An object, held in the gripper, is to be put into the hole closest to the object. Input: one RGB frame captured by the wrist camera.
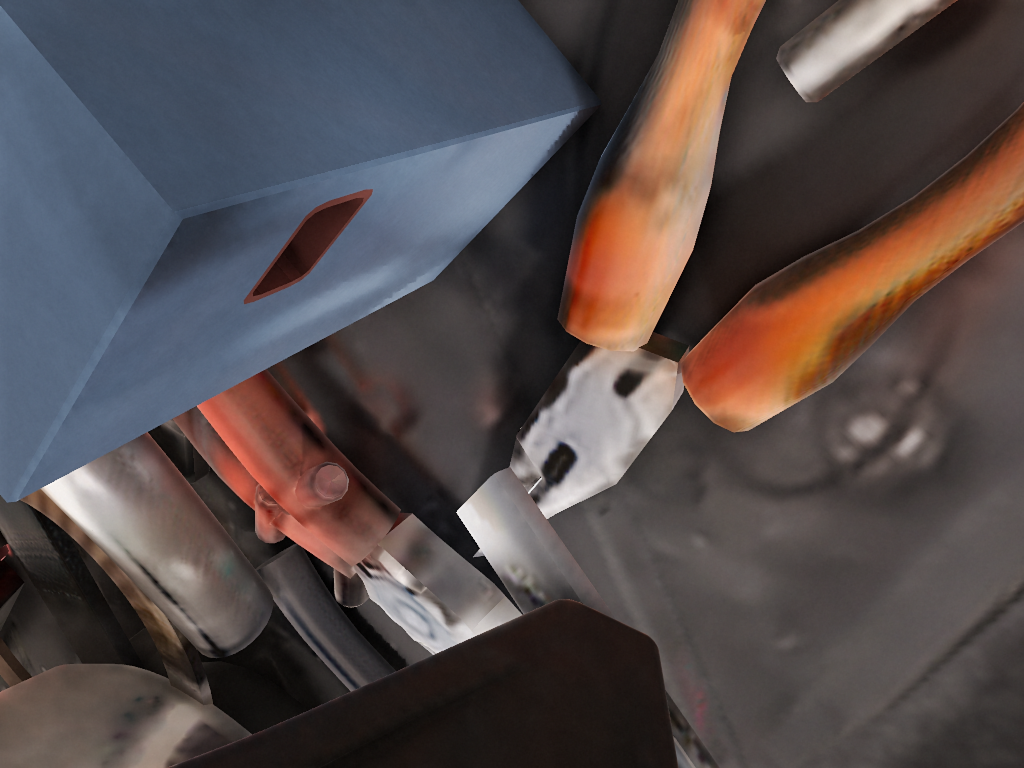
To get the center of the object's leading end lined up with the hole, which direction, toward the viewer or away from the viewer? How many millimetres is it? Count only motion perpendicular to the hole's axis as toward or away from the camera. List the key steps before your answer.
Leading end at (482, 490), hole at (307, 247)
Gap along the axis ≈ 33.1 mm
Pushed straight in, it lands at (303, 275)
Its miss has a component of 19.4 px away from the viewer
Scale that way ≈ 2.43 px/mm
Offset = 19.4 / 2.43 = 8.0 mm
=> 8.0 mm toward
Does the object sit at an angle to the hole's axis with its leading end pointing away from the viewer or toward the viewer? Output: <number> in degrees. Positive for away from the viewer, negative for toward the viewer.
+17
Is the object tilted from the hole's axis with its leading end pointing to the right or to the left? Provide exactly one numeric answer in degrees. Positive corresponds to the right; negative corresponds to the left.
+5
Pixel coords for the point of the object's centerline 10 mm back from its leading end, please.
(531, 560)
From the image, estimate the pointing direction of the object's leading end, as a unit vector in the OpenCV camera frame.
[-0.57, -0.77, 0.29]
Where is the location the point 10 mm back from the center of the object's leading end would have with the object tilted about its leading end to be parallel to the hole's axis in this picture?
(536, 554)
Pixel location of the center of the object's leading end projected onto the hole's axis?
(504, 481)
